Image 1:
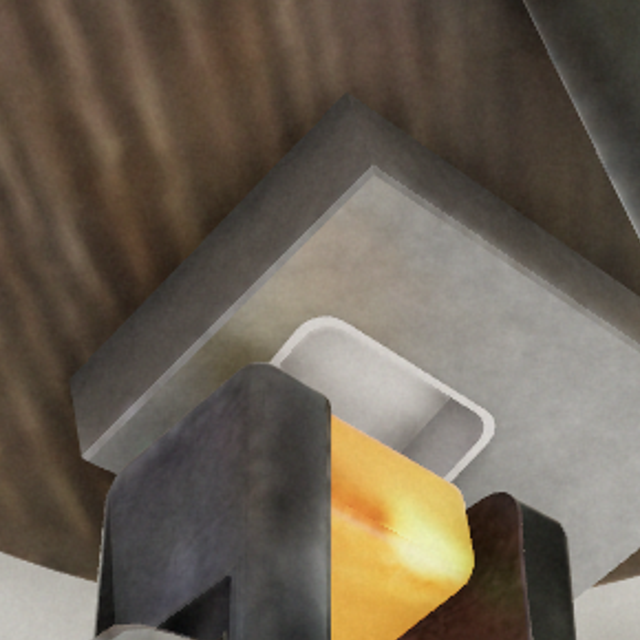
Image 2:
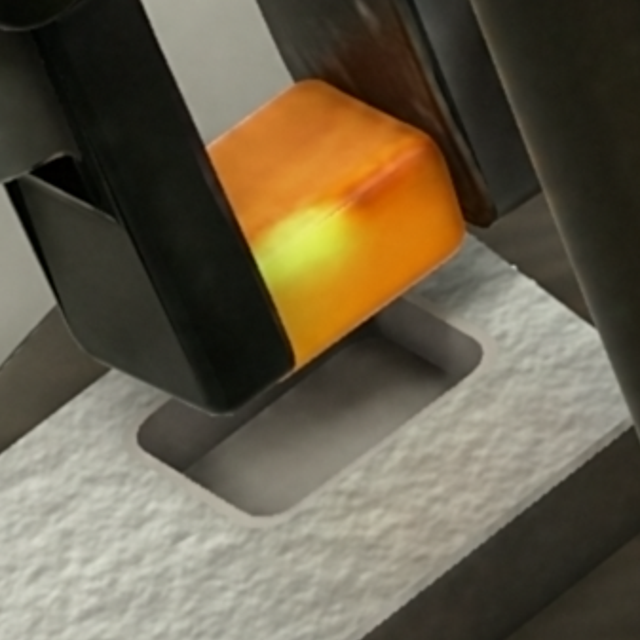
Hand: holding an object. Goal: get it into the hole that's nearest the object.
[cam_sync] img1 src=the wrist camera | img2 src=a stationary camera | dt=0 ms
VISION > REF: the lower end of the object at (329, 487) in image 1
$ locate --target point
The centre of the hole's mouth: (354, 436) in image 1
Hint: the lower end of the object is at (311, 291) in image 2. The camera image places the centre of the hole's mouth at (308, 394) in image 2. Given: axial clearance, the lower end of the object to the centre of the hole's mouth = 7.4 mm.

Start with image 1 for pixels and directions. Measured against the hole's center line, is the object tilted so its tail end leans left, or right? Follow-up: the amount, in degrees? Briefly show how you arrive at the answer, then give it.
Leading end at (329, 487)
10 mm back along its center line: (348, 575)
If it were straight, that would be at (353, 572)
The difference has a component of 6.2 px left
At about 12.03 px/mm, that's 6.2 / 12.03 = 0.5 mm
Its tail end leans asin(0.5 / 10) = 3° that way, so its leading end points right
=> Left, 3°
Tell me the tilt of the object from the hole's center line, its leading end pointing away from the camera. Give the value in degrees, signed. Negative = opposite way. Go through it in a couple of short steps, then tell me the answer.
If it were straight, the object would be seen about 47° from end-on
It's seen about 49° from end-on
Its tail end leans 49 - 47 = 2° away from the camera, so its leading end points towards the camera
=> -2
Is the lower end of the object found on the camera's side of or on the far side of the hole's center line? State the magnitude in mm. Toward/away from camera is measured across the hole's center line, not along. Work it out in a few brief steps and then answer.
Image 1: leading end at (329, 487), hole at (354, 436)
Image 2: leading end at (311, 291), hole at (308, 394)
Let g be the gap along the axis, d the offset away from image 1's camera, and s the offset to the right in image 1
s ≈ -3.4 mm
In image 1 it looks 3.6 mm out along the axis: 0.72 g + 0.7 d + 0.01 s = 3.6
In image 2 it looks 3.3 mm across the axis (right is positive): -0.96 d - 0.26 s = 3.3
Solving: g = 7.5 mm, d = -2.5 mm
=> Camera's side, 2.5 mm
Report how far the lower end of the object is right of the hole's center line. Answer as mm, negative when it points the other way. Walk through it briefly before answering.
Leading end at (329, 487), hole at (354, 436)
Gap along the axis ≈ 7.4 mm
Pushed straight in, it lands at (313, 428)
Its miss has a component of 37.7 px left
Scale that way ≈ 11.13 px/mm
Offset = 37.7 / 11.13 = 3.4 mm
=> -3.4
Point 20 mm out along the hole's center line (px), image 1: (404, 601)
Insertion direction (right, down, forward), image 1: [-0.23, -0.72, 0.66]
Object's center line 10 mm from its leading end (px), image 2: (270, 198)
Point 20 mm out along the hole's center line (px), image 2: (233, 218)
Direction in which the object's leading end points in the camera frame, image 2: [0.30, 0.69, 0.66]
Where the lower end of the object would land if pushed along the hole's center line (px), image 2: (338, 356)
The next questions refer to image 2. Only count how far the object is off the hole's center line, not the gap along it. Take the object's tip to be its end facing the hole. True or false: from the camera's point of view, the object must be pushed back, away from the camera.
False
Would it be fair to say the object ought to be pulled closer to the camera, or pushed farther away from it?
pulled
